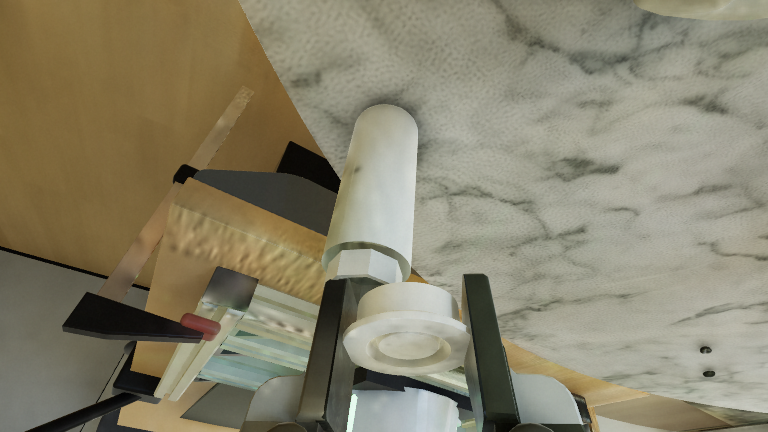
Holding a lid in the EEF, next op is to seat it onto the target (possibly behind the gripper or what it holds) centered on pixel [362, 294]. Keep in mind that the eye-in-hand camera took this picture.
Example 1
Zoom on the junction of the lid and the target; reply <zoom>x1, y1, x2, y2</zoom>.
<zoom>270, 132, 570, 432</zoom>
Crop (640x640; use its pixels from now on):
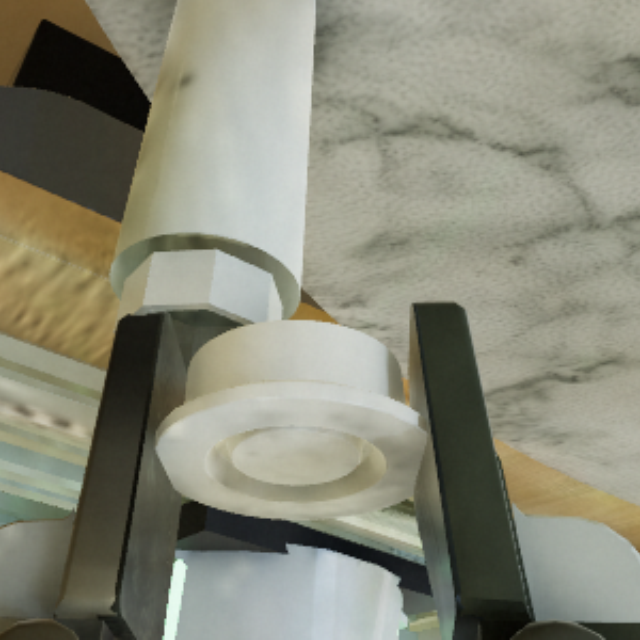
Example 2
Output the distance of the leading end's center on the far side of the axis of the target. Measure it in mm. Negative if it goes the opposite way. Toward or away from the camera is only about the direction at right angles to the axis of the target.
-1.2
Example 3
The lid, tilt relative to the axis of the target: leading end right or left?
Left
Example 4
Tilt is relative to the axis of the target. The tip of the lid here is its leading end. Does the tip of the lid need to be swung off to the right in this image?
Yes.
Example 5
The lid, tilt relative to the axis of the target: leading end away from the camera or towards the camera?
Away
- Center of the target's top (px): [196, 345]
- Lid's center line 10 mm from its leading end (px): [294, 450]
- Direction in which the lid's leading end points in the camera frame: [0.03, -0.72, 0.69]
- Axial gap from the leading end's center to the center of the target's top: 3.8 mm
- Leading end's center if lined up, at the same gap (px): [192, 371]
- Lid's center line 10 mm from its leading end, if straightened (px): [289, 451]
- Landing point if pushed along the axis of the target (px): [295, 352]
